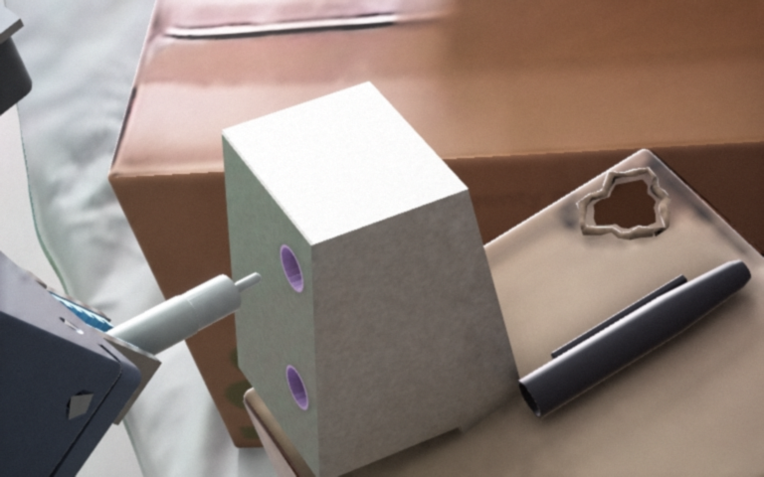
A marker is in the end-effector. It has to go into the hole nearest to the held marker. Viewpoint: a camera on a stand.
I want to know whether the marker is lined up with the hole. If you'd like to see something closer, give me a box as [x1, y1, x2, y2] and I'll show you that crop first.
[120, 150, 370, 400]
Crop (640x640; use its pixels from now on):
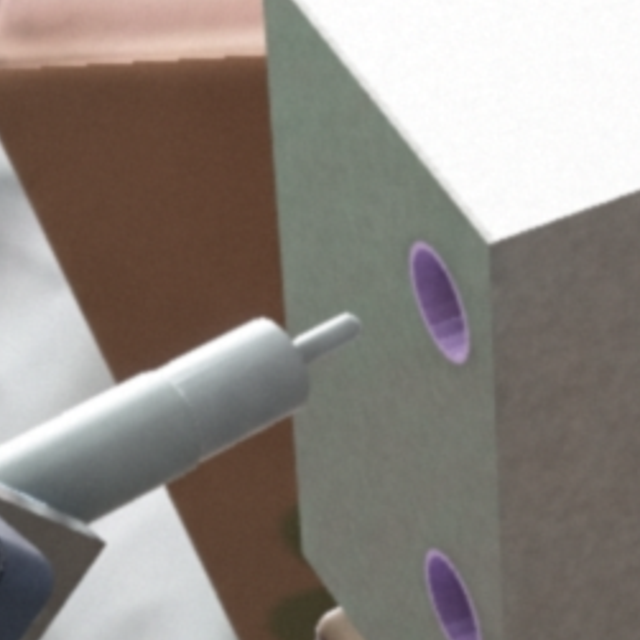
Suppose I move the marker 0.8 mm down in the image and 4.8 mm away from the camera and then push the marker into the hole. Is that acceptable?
Not yet. Swing the marker's back end 7° up in the image and 14° away from the camera, pivoting on its leading end. Then make that move, and push it straight in.
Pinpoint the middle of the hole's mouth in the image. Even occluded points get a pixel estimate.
(439, 302)
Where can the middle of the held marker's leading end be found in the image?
(357, 323)
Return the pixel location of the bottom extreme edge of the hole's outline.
(458, 357)
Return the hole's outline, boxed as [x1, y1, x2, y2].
[413, 248, 465, 356]
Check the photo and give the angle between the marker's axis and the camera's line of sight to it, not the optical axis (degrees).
59°
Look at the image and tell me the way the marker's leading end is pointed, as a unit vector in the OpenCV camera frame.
[0.72, -0.39, 0.57]
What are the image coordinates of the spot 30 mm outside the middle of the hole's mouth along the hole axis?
(141, 410)
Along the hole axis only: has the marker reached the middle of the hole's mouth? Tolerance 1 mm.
No
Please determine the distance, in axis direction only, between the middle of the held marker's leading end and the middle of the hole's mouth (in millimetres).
9.5 mm
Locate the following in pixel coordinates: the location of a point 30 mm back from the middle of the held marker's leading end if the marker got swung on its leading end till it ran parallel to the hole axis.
(53, 433)
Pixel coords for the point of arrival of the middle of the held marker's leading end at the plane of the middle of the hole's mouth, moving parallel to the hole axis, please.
(451, 289)
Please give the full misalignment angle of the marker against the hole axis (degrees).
16°
